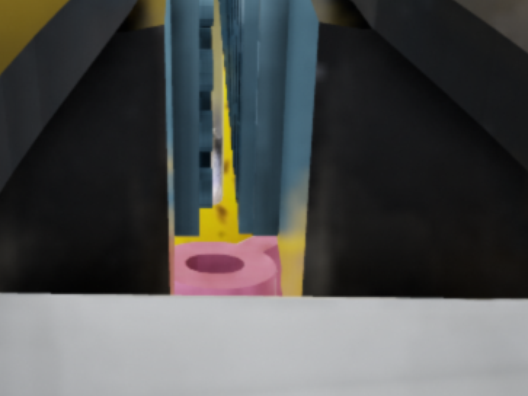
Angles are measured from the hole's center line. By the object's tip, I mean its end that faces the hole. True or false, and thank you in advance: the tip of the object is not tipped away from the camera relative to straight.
False
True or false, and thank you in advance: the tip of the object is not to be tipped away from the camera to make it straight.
True
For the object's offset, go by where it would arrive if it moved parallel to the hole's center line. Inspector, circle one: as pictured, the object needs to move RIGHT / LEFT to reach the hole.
Right
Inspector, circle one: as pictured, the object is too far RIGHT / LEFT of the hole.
Left
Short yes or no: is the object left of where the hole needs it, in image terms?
Yes
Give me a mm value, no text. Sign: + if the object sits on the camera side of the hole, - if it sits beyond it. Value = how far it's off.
-4
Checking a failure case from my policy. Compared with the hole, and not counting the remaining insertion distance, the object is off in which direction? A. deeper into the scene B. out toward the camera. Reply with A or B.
A
